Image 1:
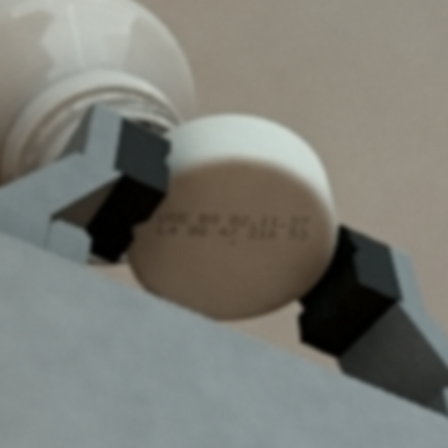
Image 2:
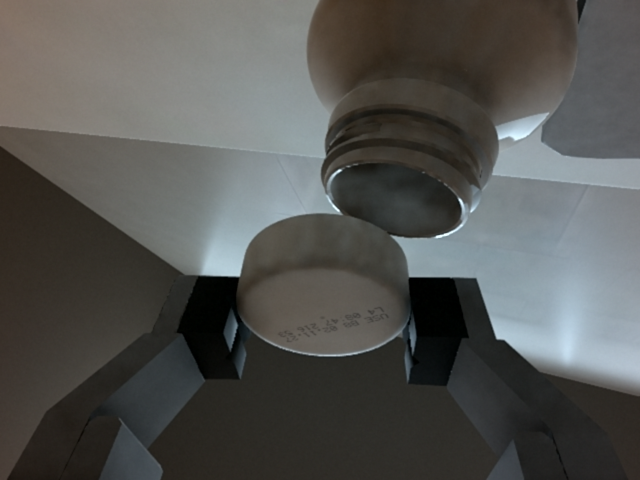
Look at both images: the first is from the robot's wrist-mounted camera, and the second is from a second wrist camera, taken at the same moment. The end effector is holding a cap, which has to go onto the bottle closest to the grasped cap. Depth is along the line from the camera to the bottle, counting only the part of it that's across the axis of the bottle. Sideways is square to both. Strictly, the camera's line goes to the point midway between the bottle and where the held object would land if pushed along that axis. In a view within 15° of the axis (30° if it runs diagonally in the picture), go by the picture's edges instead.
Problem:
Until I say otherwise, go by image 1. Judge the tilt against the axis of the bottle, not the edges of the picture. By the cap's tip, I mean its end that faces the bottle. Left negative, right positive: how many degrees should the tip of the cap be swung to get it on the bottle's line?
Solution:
-23°

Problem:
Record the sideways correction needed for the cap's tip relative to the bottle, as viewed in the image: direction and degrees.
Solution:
Left, 23°

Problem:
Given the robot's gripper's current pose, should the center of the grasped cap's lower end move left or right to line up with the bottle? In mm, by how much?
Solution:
Left, 13.2 mm

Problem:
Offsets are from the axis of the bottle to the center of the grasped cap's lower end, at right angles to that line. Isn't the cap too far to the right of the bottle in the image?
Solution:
Yes

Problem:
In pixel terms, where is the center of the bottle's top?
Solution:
(123, 193)

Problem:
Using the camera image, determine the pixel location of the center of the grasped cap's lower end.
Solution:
(226, 202)

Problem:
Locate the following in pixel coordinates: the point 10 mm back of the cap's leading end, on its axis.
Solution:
(230, 235)

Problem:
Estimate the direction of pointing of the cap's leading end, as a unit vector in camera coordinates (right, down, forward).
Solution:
[-0.06, -0.52, 0.86]

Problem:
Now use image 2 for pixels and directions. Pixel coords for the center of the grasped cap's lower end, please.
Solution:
(325, 270)

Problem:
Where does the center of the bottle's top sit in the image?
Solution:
(392, 205)

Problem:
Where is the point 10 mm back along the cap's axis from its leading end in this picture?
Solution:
(323, 306)

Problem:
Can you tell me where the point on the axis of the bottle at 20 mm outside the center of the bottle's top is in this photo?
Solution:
(370, 286)

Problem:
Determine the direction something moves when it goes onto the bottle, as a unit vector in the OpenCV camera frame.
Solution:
[0.30, -0.88, 0.37]

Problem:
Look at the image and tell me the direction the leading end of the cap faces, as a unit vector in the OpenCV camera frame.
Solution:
[0.06, -0.73, 0.68]

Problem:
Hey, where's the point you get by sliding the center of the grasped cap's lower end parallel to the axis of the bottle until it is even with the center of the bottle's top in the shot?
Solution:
(343, 213)

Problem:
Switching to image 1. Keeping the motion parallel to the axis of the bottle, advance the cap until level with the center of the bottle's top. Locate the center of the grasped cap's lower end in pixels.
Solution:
(192, 170)

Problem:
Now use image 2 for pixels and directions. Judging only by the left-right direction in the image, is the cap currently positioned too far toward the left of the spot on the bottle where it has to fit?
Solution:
Yes

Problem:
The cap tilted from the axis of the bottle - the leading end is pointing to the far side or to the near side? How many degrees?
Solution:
Far side, 21°

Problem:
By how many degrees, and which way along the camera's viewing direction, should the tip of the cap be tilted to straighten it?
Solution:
21° toward the camera
